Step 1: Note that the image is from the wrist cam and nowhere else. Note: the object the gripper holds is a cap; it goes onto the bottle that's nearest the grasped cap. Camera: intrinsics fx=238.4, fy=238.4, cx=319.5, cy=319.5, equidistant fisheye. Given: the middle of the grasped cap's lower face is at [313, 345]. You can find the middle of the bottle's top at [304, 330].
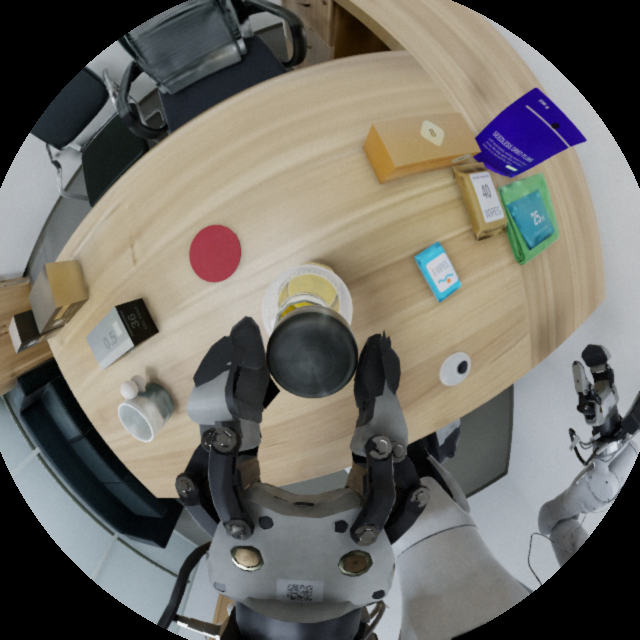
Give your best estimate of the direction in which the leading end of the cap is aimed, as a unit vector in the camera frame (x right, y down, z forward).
[0.01, -0.26, 0.97]
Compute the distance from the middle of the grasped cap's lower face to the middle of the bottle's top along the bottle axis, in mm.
18.3
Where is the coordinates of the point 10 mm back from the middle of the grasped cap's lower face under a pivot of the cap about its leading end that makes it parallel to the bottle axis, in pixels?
[312, 353]
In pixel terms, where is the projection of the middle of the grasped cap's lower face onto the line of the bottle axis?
[301, 341]
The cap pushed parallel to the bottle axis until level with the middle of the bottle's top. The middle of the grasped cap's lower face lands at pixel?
[314, 334]
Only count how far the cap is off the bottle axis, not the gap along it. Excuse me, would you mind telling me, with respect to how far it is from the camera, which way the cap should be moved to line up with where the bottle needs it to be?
Nearer the camera
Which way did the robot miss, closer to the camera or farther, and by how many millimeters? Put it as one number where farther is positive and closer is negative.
+1.5 mm
